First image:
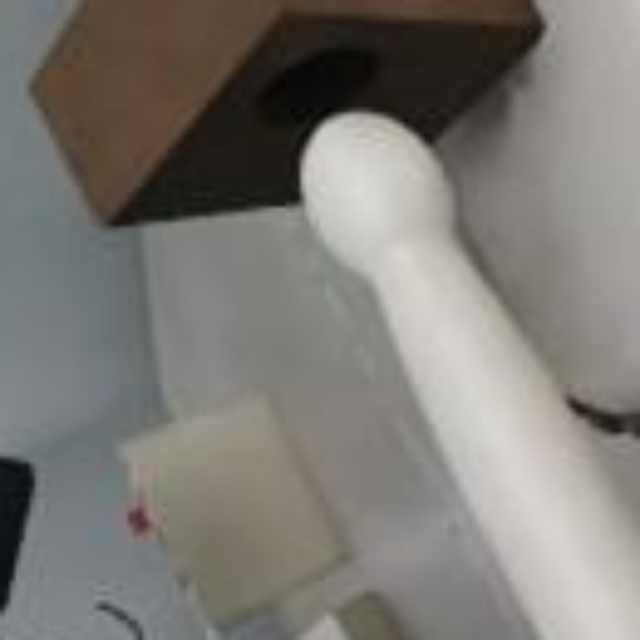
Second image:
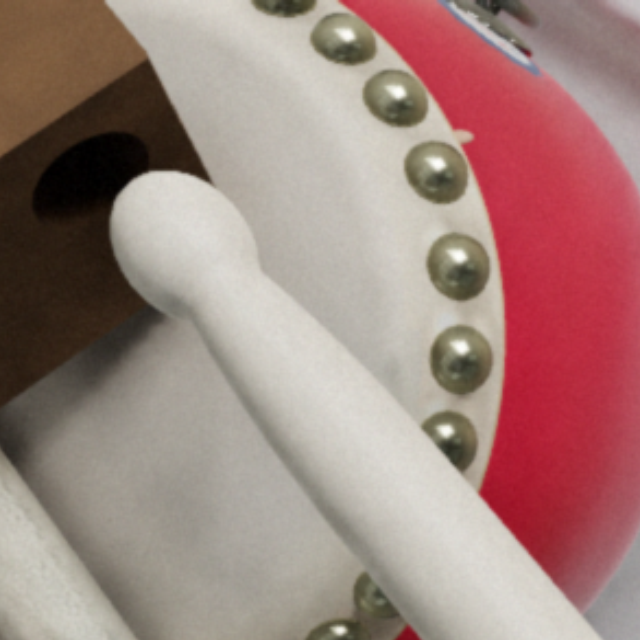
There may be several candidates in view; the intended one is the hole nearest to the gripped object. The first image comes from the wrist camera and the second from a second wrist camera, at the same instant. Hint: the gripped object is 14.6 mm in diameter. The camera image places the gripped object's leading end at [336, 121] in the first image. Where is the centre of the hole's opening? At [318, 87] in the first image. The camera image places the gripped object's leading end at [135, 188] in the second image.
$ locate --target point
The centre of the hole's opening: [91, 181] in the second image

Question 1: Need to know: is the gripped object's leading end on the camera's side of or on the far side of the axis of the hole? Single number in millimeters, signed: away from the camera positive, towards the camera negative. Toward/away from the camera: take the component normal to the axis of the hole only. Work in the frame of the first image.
-5.0

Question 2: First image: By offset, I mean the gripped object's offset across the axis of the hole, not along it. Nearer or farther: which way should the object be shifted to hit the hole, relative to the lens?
Farther

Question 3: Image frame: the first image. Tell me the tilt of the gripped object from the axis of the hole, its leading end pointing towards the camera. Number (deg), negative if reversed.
-1

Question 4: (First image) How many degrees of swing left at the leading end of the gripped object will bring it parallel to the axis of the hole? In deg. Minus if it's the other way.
-1

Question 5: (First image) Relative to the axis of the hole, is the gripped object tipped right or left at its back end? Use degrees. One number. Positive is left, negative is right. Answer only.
-1
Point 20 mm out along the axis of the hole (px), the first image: [401, 241]
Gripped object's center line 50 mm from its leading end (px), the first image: [563, 532]
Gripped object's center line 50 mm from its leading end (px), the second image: [402, 509]
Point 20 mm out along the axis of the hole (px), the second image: [186, 302]
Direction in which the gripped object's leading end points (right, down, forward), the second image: [-0.64, -0.73, 0.24]
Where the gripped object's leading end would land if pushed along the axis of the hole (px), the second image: [105, 149]
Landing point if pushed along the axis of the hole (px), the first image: [308, 70]

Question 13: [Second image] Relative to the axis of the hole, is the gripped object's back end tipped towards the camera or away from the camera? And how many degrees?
0°
